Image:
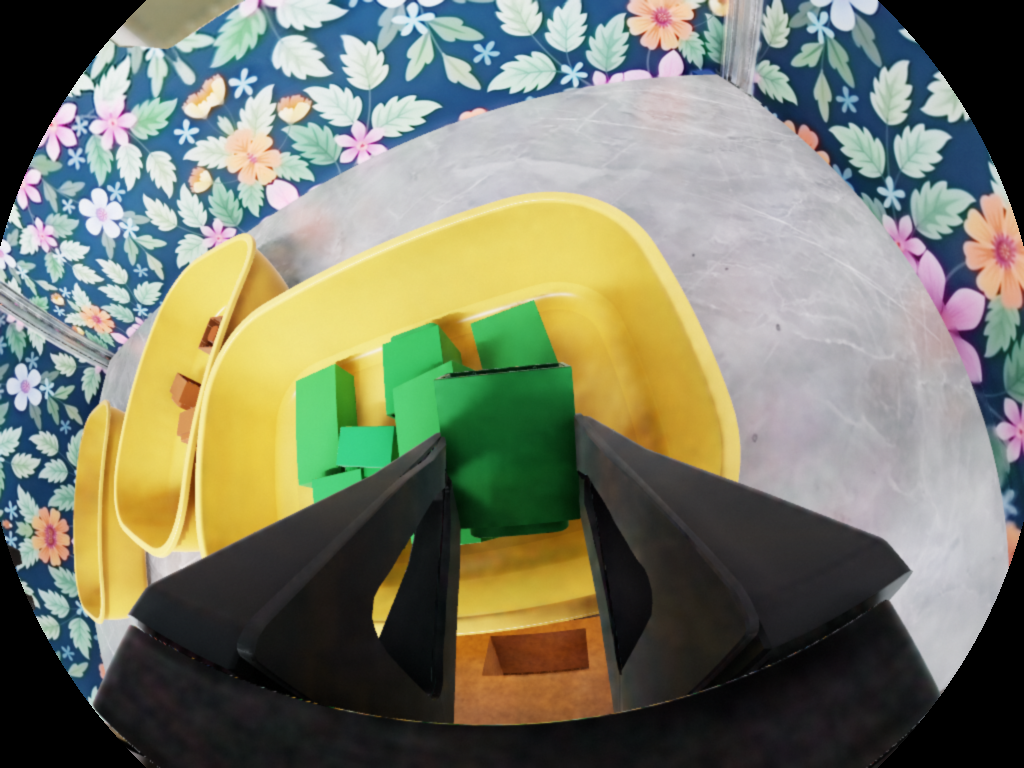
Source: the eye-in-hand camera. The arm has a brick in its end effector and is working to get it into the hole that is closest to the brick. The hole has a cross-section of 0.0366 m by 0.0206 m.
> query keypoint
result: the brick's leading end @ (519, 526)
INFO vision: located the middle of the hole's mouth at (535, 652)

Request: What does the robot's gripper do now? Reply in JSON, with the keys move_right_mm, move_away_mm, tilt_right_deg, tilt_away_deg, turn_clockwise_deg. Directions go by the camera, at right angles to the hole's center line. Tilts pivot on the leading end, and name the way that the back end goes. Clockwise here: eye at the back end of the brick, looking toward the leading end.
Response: {"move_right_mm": -4.0, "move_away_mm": 3.2, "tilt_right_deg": -5, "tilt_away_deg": 0, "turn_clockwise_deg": 5}
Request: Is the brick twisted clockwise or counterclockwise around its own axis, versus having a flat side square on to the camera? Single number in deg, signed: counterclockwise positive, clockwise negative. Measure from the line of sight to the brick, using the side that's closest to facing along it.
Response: -3
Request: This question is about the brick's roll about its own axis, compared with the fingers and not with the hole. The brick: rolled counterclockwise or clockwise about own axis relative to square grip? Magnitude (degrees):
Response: 0°
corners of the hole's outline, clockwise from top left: (489, 636), (585, 627), (589, 668), (481, 675)
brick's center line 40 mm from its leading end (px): (504, 382)
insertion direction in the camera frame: [0.19, 0.97, 0.13]
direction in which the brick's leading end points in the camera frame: [0.10, 0.99, 0.12]
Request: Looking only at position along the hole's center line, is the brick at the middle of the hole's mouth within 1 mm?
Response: no
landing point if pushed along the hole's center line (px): (548, 656)
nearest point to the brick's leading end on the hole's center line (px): (504, 524)
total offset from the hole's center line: 5 mm
